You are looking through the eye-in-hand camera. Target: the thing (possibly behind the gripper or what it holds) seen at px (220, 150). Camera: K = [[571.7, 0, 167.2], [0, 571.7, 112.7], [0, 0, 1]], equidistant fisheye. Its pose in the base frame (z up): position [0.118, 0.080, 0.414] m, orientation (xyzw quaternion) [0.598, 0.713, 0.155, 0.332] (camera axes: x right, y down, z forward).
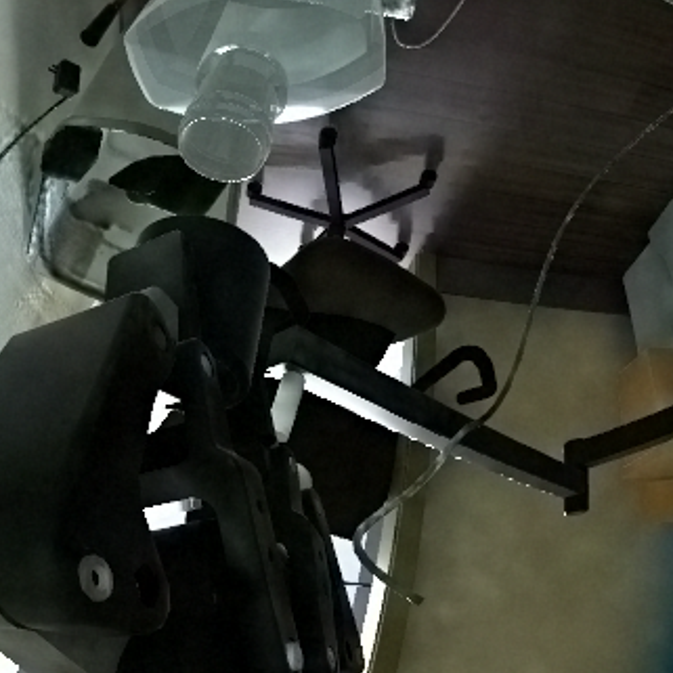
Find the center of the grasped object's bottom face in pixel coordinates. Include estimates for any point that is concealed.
[202, 262]
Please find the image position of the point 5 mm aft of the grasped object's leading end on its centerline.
[198, 275]
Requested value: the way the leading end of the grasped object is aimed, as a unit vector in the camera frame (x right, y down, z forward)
[0.23, -0.56, 0.79]
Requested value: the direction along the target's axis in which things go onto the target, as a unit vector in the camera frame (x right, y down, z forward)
[0.29, -0.62, 0.73]
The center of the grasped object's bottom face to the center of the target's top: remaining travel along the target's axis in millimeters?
57.6 mm
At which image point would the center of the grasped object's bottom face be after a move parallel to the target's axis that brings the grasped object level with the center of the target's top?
[240, 138]
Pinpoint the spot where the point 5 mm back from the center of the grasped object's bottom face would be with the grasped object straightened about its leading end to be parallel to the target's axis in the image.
[197, 275]
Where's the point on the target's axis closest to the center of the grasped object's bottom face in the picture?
[178, 272]
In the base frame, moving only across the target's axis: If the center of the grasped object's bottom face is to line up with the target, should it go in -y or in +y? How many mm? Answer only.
6.5 mm -y
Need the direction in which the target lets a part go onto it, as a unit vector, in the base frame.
[0.00, 0.00, -1.00]
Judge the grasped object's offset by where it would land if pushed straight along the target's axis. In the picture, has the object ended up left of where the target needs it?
No
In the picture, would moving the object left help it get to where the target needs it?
Yes
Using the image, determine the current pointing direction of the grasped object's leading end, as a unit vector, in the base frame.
[0.09, -0.05, -0.99]
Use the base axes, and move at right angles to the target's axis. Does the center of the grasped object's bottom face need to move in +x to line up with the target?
yes
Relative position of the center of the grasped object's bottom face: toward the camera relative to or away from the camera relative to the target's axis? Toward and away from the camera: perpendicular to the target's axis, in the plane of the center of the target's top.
toward
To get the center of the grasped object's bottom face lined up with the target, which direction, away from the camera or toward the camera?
away
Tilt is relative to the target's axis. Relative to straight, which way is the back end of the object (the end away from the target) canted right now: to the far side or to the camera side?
Camera side
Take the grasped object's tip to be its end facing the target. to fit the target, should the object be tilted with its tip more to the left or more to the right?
right
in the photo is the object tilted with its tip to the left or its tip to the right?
left
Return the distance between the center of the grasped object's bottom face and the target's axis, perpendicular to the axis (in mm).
11.0
